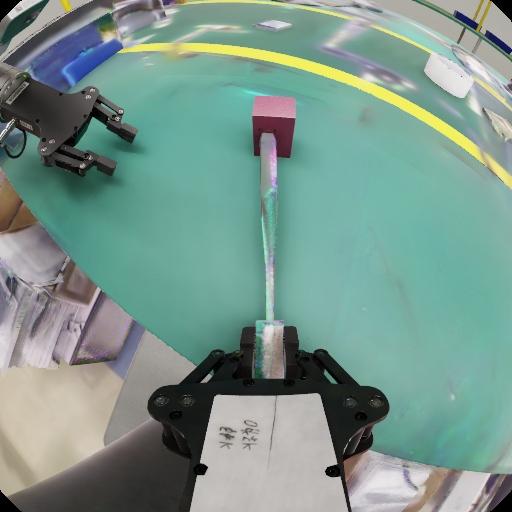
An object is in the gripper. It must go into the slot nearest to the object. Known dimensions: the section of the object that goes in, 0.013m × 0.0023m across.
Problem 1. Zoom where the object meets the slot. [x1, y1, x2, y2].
[210, 90, 310, 190]
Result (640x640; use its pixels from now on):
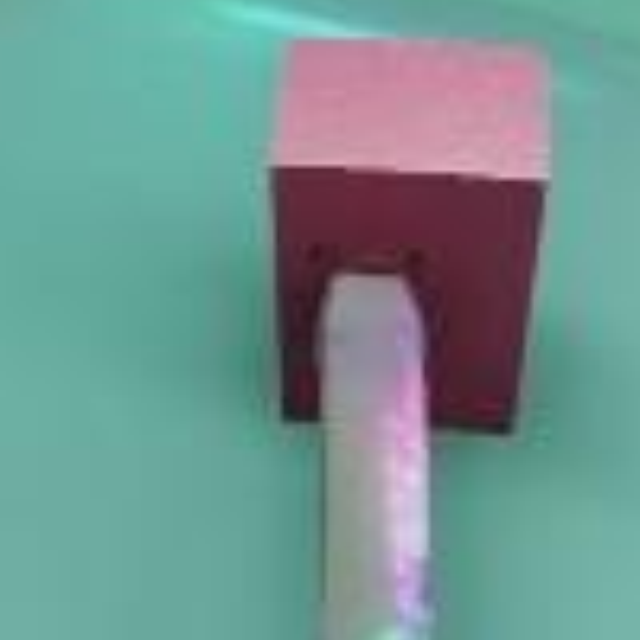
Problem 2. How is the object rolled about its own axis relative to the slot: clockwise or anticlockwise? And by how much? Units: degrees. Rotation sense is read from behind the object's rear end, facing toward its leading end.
7.0° clockwise
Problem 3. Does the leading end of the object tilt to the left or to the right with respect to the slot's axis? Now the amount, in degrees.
4.5° left
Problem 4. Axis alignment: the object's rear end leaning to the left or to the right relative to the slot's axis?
Right
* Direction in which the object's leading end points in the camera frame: [0.01, -0.97, 0.24]
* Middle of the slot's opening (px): (364, 257)
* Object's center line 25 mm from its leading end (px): (373, 429)
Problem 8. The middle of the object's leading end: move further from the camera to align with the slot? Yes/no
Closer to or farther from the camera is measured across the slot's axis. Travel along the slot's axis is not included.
No
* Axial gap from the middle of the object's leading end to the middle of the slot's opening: 2 mm
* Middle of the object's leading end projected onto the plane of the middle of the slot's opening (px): (370, 269)
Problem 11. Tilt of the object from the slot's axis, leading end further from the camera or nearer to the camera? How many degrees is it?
4.4° nearer
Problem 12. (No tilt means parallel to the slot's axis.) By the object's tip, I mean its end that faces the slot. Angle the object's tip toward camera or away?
away
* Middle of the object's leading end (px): (369, 279)
